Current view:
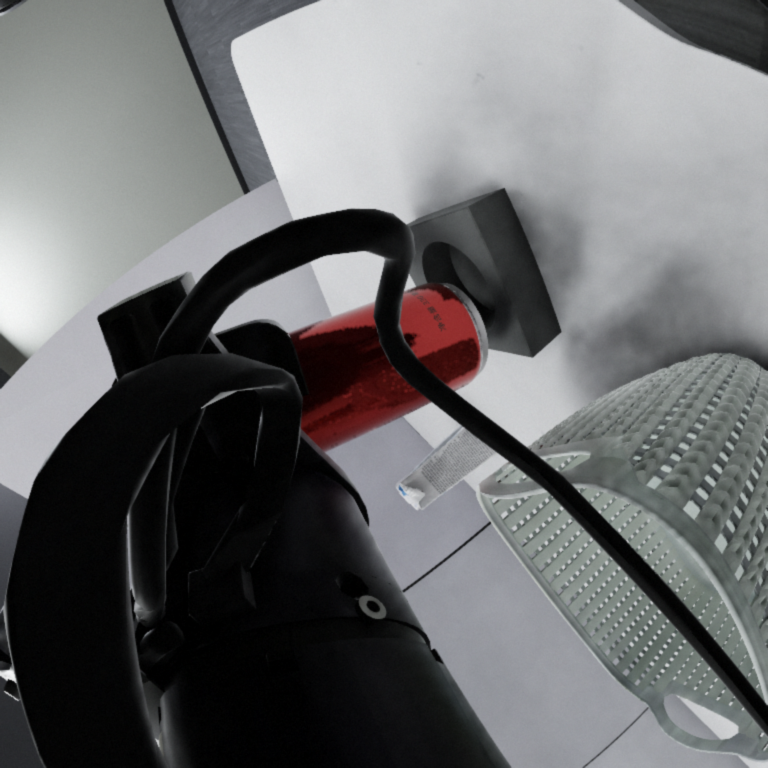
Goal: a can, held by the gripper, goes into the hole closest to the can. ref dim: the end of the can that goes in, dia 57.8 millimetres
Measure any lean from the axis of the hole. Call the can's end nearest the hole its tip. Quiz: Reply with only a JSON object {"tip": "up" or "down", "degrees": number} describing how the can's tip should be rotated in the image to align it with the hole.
{"tip": "up", "degrees": 12.1}

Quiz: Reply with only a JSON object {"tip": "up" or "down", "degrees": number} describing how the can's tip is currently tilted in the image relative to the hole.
{"tip": "down", "degrees": 12.1}

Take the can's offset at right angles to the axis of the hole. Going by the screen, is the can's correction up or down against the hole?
The correction is up on the screen.

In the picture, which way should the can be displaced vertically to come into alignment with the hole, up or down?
Up

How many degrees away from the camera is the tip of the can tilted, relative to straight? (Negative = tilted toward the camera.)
4.9°

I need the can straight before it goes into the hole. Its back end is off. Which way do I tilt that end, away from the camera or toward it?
Away from the camera.

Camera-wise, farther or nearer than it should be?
Nearer
